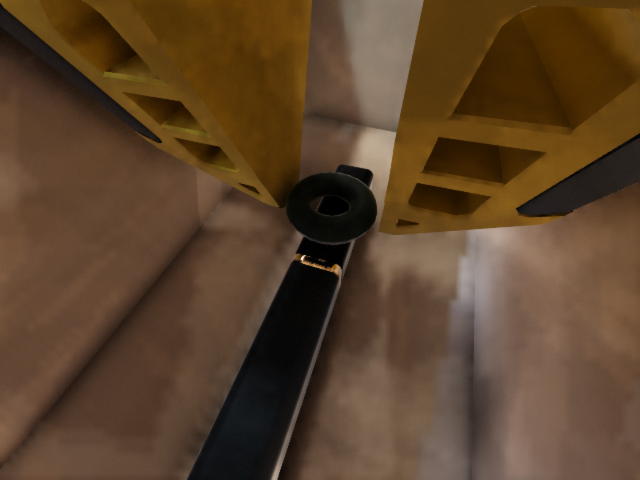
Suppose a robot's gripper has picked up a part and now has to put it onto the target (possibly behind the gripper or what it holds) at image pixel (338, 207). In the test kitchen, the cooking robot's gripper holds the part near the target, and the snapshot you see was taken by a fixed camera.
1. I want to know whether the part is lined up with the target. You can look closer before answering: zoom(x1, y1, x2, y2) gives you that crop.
zoom(160, 100, 440, 380)
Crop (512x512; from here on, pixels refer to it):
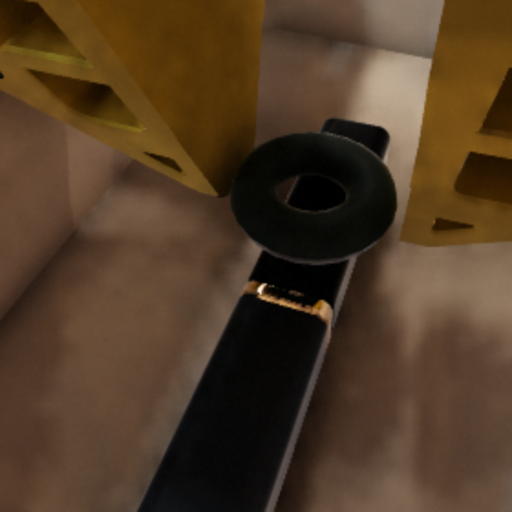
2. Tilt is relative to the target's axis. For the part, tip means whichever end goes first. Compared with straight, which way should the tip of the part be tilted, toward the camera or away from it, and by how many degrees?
Away from the camera, 5°
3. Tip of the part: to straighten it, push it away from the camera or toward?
Away
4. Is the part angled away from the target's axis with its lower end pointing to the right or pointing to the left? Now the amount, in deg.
Left, 2 degrees
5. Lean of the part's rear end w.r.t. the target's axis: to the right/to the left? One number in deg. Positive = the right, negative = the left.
2
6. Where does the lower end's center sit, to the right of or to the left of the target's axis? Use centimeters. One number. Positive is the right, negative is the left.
-0.23
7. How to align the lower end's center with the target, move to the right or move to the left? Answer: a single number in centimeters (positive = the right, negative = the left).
0.23
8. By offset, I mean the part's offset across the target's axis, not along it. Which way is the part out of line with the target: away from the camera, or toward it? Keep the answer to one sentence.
It is out of line toward the camera.
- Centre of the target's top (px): [326, 196]
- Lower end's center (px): [312, 207]
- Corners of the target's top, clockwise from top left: [326, 113], [390, 125], [324, 314], [240, 290]
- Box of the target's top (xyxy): [240, 113, 390, 314]
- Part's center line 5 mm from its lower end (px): [313, 183]
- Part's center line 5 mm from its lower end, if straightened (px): [312, 185]
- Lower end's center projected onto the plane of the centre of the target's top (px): [311, 224]
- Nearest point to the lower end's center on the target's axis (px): [326, 179]
